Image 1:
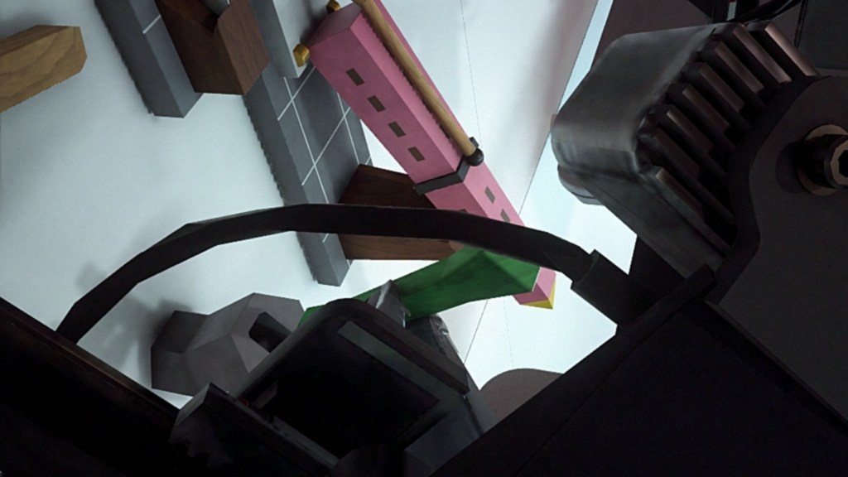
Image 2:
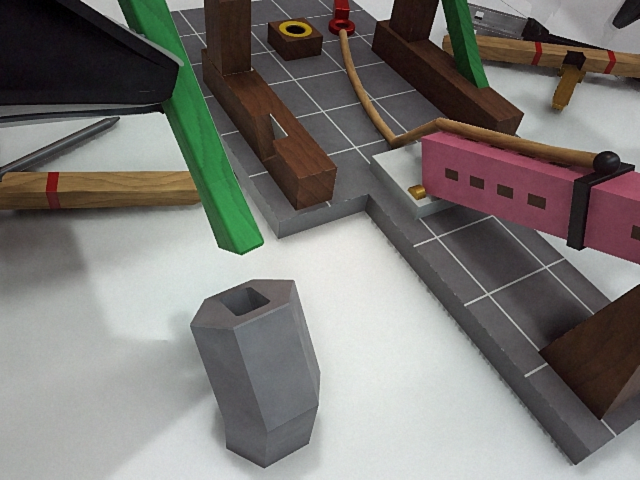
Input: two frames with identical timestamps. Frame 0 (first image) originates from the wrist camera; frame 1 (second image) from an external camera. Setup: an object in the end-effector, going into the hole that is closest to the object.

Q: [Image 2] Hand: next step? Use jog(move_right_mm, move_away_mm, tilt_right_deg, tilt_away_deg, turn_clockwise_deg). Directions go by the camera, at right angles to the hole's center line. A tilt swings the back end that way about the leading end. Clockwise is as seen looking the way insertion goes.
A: jog(-3.8, 4.4, 5, -2, 3)
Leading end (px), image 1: x=321, y=331
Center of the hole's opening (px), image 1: x=276, y=339
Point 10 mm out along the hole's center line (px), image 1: x=294, y=332
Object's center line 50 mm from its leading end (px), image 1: x=419, y=294
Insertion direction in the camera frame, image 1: [-0.64, 0.29, 0.71]
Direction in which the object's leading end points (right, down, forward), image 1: [-0.58, 0.27, 0.77]
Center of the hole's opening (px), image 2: x=243, y=300
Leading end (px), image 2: x=242, y=247
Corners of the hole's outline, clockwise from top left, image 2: x=217, y=299, x=249, y=286, x=272, y=302, x=237, y=317
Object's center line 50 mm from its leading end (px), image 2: x=163, y=53
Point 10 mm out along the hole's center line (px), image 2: x=233, y=267
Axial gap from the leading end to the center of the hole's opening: 16 mm
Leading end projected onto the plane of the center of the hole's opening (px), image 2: x=259, y=302
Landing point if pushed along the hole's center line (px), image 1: x=293, y=342
